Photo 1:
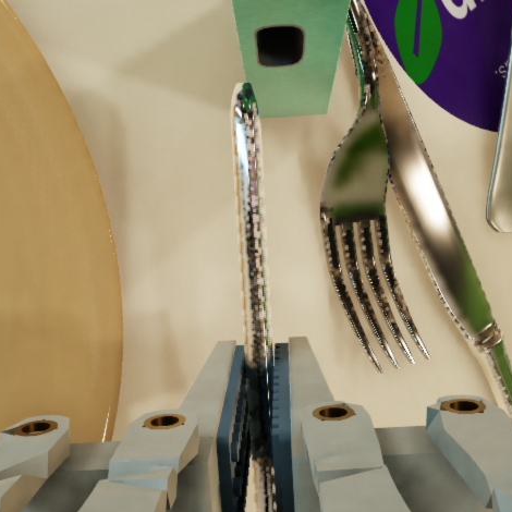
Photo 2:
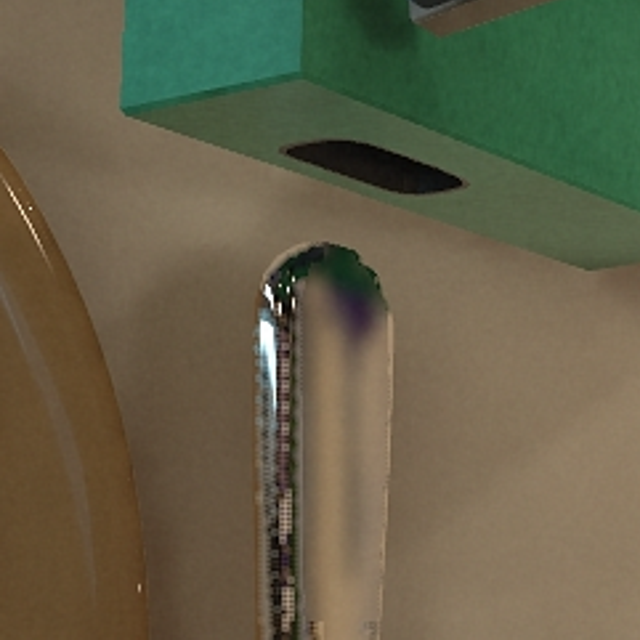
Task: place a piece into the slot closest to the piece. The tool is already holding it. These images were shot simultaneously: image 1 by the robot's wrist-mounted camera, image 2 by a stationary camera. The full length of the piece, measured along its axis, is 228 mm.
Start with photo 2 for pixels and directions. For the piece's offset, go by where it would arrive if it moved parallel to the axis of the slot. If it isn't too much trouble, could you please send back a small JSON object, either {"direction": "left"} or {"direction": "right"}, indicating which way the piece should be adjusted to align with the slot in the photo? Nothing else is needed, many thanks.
{"direction": "right"}
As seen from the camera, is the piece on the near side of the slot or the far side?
far
